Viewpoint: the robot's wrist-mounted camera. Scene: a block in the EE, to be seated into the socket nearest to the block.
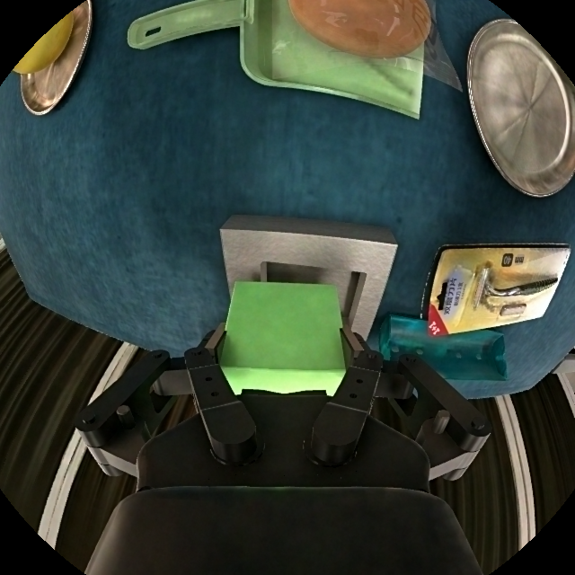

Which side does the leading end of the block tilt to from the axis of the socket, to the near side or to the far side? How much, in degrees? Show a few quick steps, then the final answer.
Leading end at (284, 309)
50 mm back along its center line: (280, 368)
If it were straight, that would be at (272, 363)
The difference has a component of 3.7 px to the far side
At about 0.8 px/mm, that's 3.7 / 0.8 = 4.6 mm
Its rear end leans asin(4.6 / 50) = 5° that way, so its leading end points to the near side
So: 5° to the near side
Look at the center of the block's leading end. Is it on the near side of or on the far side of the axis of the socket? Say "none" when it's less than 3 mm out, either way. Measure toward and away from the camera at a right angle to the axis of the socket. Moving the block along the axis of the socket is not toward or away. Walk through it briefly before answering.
Leading end at (284, 309), socket at (309, 302)
Gap along the axis ≈ 6.4 mm
Pushed straight in, it lands at (285, 304)
Its miss has a component of 6.2 px to the far side
Scale that way ≈ 0.93 px/mm
Offset = 6.2 / 0.93 = 6.7 mm
So: Far side
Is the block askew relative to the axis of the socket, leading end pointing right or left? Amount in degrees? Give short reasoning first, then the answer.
Leading end at (284, 309)
50 mm back along its center line: (280, 368)
If it were straight, that would be at (272, 363)
The difference has a component of 8.0 px right
At about 1.55 px/mm, that's 8.0 / 1.55 = 5.2 mm
Its rear end leans asin(5.2 / 50) = 6° that way, so its leading end points left
So: 6° left
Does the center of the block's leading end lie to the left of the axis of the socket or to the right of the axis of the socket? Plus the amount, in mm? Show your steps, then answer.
Leading end at (284, 309), socket at (309, 302)
Gap along the axis ≈ 6.4 mm
Pushed straight in, it lands at (285, 304)
Its miss has a component of 23.4 px left
Scale that way ≈ 1.27 px/mm
Offset = 23.4 / 1.27 = 18.4 mm
So: 18.4 mm left
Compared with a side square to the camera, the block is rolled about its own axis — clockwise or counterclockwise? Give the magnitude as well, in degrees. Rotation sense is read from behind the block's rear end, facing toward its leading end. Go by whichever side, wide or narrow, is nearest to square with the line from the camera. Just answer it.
2° counterclockwise
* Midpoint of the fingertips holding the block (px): (284, 339)
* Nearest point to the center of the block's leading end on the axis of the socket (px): (309, 307)
